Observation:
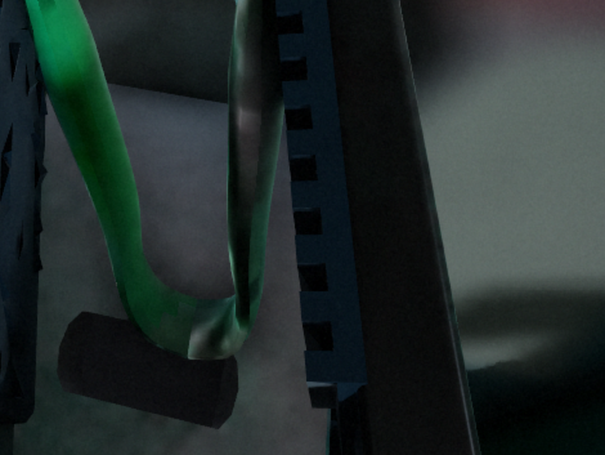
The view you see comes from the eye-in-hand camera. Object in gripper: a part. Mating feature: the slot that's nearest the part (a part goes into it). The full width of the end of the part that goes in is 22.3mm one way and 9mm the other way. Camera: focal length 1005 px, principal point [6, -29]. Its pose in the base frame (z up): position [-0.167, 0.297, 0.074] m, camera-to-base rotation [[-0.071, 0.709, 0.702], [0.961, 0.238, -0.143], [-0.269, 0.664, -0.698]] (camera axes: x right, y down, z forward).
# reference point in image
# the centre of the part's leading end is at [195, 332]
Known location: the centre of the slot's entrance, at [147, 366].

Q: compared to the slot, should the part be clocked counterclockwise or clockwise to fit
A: counterclockwise
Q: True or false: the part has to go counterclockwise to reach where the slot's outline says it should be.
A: True.
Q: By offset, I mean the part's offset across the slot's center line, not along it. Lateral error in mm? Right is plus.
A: 6.2 mm
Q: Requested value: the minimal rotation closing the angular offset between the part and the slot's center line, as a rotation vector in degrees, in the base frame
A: [0, -2, -8]
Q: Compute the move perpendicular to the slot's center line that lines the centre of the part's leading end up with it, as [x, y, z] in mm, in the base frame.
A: [0.8, -6.0, 5.9]
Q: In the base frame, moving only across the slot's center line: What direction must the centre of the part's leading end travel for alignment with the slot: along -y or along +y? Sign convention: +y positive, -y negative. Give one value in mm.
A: -6.0
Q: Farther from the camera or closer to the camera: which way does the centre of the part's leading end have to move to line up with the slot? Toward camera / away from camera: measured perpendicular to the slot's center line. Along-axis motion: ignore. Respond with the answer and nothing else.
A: Closer
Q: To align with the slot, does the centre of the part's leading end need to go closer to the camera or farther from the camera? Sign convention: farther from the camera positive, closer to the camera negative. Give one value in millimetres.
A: -5.6
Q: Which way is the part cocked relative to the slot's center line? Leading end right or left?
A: Right
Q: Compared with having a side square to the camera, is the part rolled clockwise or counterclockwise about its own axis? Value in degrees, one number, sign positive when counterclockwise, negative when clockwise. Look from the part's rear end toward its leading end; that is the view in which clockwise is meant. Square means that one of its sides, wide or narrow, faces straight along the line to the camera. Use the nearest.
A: -17
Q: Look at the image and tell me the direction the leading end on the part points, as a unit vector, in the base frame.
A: [0.96, 0.26, -0.04]
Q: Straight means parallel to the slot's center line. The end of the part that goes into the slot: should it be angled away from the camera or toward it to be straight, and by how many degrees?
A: Toward the camera, 2°
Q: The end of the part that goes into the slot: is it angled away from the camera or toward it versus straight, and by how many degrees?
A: Away from the camera, 2°
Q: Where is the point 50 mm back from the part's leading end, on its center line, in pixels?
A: [166, 121]
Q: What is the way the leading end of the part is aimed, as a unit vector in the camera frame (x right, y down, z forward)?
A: [0.19, 0.72, 0.67]
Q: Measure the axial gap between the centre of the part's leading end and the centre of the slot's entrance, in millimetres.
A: 1.9 mm
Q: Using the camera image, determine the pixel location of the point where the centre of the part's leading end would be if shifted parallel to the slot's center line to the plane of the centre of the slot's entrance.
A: [194, 339]
